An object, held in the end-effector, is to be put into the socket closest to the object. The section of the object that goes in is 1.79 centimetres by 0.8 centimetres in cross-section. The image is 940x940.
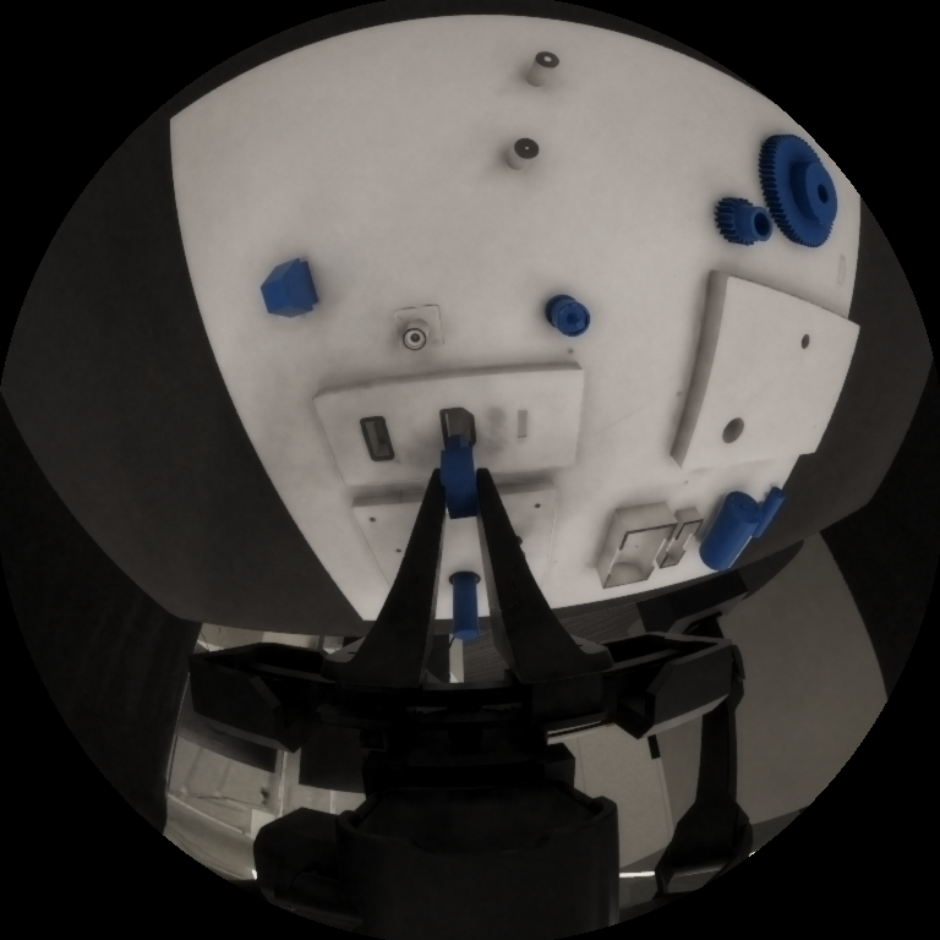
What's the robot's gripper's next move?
Move the object 5.9 mm closer to the camera. Then push it straight in.
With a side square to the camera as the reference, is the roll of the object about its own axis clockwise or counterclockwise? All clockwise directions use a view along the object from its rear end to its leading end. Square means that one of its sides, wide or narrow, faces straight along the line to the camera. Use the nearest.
Counterclockwise
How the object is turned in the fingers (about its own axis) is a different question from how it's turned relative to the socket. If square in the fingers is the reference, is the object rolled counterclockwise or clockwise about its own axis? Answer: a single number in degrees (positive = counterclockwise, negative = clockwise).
8
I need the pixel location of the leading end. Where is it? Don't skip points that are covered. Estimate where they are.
[459, 453]
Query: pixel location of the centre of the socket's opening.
[458, 430]
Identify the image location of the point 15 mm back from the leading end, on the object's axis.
[460, 476]
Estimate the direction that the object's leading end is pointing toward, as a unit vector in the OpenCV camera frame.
[-0.05, -0.63, 0.78]
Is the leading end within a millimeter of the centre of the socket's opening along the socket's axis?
No
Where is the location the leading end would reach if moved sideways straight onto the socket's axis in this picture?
[459, 441]
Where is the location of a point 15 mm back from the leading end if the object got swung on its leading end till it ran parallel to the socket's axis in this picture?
[460, 476]
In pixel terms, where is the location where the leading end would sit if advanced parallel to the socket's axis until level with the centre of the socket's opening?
[459, 442]
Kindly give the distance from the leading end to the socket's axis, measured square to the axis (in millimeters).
5.9
